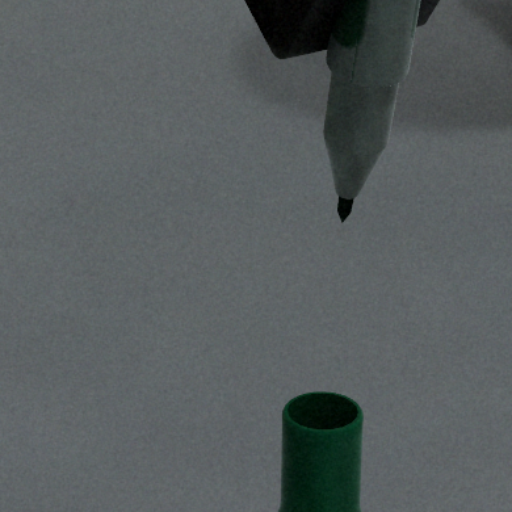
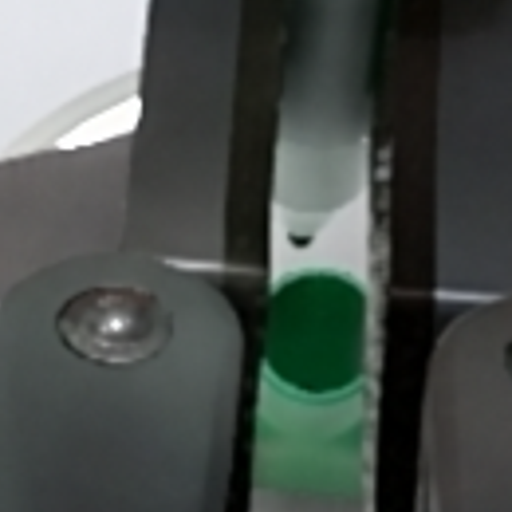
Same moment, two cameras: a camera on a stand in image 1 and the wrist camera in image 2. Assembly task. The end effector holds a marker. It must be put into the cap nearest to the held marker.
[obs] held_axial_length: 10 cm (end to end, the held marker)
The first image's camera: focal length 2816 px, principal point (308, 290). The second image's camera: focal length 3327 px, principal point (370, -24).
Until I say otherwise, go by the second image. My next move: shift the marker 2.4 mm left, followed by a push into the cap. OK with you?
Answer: Not yet. That move goes the wrong way. Tilt the marker's upper end 12.0° down in the image, pivoting on its lower end. Shift the marker 2.4 mm right. Then guide it straight in.
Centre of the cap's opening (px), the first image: (322, 411)
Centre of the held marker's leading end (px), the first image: (342, 223)
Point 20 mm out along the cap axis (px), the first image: (326, 278)
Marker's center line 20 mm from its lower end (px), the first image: (362, 96)
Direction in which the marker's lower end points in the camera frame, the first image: [-0.12, 0.77, 0.63]
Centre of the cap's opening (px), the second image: (318, 333)
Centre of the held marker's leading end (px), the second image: (298, 249)
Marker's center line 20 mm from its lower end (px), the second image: (316, 113)
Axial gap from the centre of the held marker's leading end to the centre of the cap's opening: 27.3 mm
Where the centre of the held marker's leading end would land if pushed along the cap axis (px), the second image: (287, 333)
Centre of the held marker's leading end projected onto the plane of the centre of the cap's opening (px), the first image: (336, 406)
